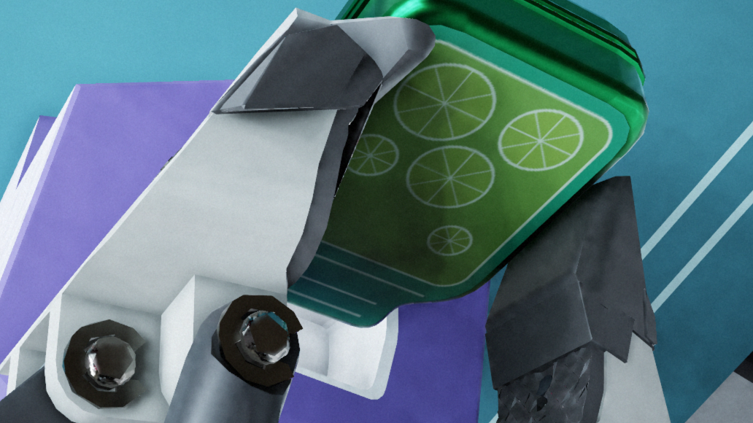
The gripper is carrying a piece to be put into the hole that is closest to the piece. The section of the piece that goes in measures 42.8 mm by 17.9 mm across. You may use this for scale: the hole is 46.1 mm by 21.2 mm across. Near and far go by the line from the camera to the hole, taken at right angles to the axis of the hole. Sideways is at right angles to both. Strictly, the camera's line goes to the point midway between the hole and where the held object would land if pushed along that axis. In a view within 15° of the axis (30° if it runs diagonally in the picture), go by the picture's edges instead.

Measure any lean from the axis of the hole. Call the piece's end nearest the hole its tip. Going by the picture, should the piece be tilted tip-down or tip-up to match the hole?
tip-up
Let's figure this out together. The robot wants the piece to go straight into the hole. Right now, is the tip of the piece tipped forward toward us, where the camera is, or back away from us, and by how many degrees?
Forward toward us, 10 degrees.
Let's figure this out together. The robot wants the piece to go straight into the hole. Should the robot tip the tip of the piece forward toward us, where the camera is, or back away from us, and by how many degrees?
Back away from us, 10 degrees.
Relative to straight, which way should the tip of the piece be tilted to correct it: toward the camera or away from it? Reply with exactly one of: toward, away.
away
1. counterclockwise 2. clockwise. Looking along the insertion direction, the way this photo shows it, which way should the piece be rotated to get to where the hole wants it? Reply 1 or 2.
2
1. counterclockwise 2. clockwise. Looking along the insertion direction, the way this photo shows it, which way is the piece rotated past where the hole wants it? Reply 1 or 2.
1
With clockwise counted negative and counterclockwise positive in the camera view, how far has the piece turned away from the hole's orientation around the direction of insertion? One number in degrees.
+2°
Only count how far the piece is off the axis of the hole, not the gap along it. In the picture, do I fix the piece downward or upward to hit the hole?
Fix it upward in the picture.
